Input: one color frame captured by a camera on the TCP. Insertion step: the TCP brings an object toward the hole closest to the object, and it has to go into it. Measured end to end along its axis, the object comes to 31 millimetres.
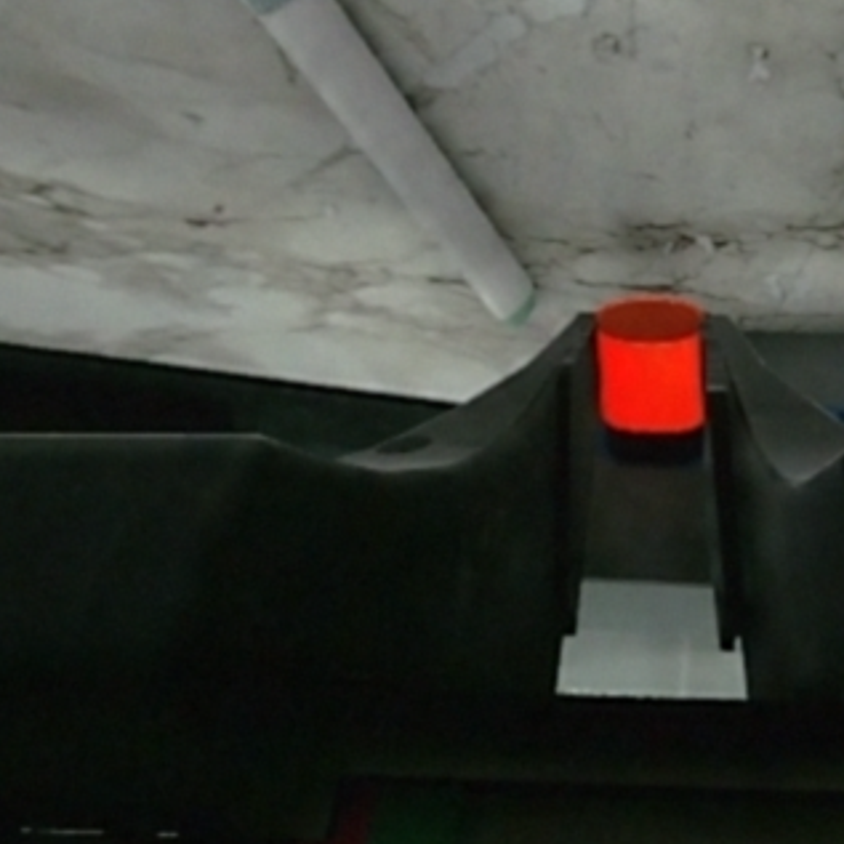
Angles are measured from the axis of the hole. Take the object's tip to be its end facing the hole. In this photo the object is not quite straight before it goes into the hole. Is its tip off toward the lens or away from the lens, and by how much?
Toward the lens, 7°
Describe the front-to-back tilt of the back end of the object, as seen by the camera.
Leaning away from the camera
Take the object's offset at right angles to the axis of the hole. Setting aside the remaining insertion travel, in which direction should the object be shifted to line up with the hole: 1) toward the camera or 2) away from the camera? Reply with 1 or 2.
1
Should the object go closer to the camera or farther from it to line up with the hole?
Closer
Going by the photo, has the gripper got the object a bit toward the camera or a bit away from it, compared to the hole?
A bit away from the camera, 3.5 mm.
